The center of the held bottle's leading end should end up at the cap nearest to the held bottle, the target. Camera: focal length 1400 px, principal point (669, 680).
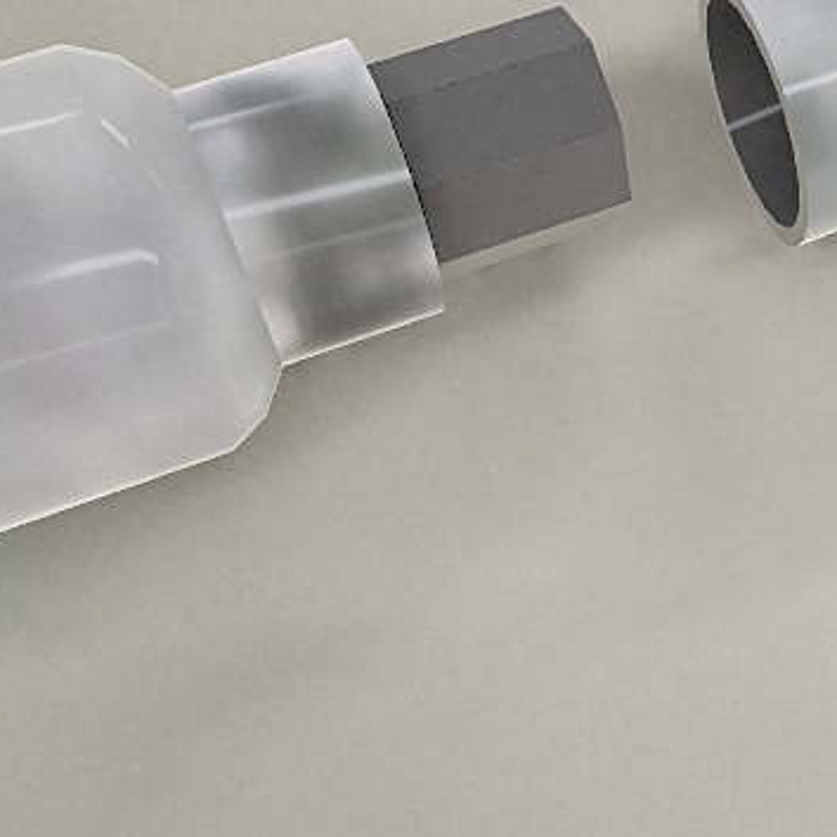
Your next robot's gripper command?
Swing the held bottle's back end 3° down in the image and 6° away from the camera, pivoting on its leading end. Shift the held bottle 5 mm down in the image and 8 mm toward the camera. Then push it straight in.
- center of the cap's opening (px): (751, 115)
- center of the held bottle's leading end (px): (590, 117)
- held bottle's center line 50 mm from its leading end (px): (74, 282)
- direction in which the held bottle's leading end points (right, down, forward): [0.91, -0.37, 0.17]
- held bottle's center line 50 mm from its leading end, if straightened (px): (98, 312)
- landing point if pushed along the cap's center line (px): (715, 67)
